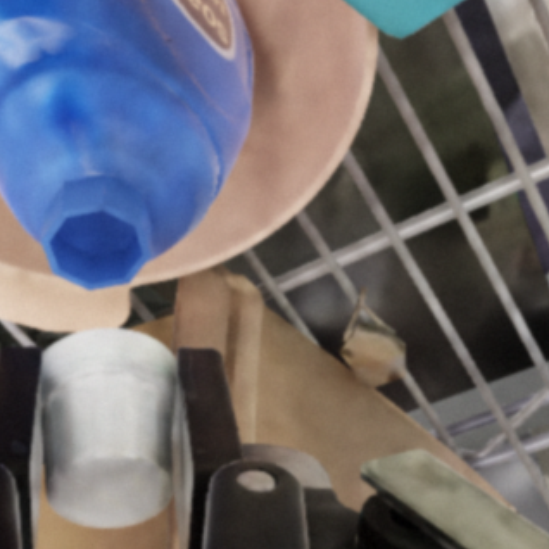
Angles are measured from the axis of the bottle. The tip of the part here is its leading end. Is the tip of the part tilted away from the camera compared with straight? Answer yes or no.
no

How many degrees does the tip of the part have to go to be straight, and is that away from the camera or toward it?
4.7°, away from the camera

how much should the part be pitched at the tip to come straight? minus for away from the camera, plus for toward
-4.7°

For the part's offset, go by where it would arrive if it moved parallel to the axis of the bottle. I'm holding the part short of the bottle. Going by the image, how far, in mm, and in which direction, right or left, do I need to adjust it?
3 mm, left

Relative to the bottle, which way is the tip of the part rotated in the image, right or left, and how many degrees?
Left, 4.4 degrees

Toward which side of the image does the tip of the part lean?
Left

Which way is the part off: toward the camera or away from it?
Away from the camera, 4 mm.

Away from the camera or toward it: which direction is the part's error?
Away from the camera.
